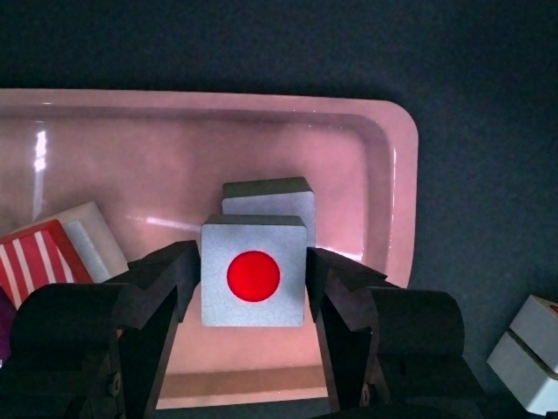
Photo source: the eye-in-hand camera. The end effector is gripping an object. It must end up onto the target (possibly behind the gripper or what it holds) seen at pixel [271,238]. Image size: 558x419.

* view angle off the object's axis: 16°
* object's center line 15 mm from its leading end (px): (253,271)
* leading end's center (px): (254,260)
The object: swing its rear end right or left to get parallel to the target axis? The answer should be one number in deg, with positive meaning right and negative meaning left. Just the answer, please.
2
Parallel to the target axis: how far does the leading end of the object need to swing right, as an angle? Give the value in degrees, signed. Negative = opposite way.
-2
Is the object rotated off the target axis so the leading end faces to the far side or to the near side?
far side
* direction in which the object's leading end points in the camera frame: [-0.05, -0.15, 0.99]
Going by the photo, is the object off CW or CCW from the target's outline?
It's off 6° CW.
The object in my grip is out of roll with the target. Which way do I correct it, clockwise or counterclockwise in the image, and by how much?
Counterclockwise, by 6°.
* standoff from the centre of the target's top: 5.1 mm
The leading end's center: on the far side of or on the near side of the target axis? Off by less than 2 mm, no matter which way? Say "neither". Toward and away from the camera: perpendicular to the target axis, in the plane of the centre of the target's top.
far side
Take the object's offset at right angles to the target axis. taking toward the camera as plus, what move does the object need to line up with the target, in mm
+5.9 mm
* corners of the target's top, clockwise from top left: (220,198), (315,190), (317,274), (229,283)
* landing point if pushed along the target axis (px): (253,254)
